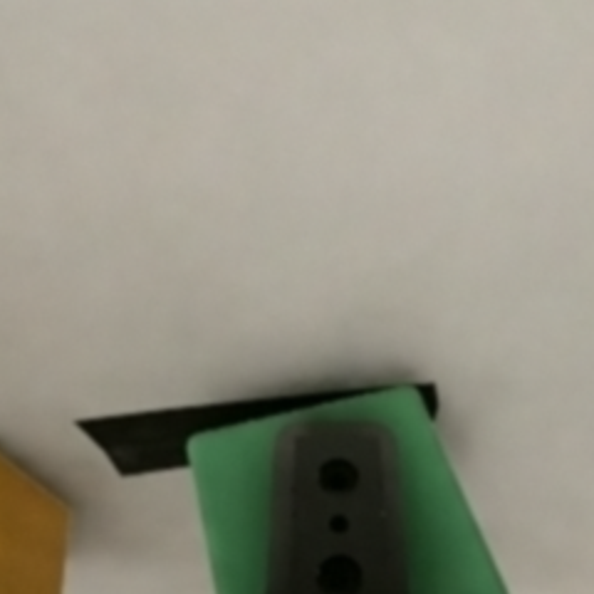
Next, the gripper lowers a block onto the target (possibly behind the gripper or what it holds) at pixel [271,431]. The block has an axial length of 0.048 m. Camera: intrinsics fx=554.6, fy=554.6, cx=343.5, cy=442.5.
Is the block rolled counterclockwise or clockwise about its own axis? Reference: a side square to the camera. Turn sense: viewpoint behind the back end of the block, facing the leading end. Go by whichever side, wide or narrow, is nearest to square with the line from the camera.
clockwise

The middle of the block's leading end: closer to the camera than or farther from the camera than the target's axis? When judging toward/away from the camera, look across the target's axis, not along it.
closer

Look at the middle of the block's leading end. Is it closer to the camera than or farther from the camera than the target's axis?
closer

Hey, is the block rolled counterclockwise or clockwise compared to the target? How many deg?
1° clockwise

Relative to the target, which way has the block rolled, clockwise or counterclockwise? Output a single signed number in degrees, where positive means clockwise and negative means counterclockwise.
1

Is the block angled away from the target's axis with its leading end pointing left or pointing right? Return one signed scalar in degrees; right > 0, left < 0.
-9

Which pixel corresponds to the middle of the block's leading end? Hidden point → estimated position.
(306, 461)

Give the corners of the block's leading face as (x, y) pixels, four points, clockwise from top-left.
(184, 432), (414, 379), (390, 480), (222, 524)

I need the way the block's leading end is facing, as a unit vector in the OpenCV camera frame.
[-0.29, -0.83, 0.47]

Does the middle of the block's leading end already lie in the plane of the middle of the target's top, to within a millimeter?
no

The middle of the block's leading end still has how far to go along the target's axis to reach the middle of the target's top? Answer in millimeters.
12.6 mm

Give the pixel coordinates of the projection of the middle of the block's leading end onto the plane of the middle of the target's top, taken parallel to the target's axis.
(300, 415)

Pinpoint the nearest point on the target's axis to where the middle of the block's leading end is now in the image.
(276, 475)
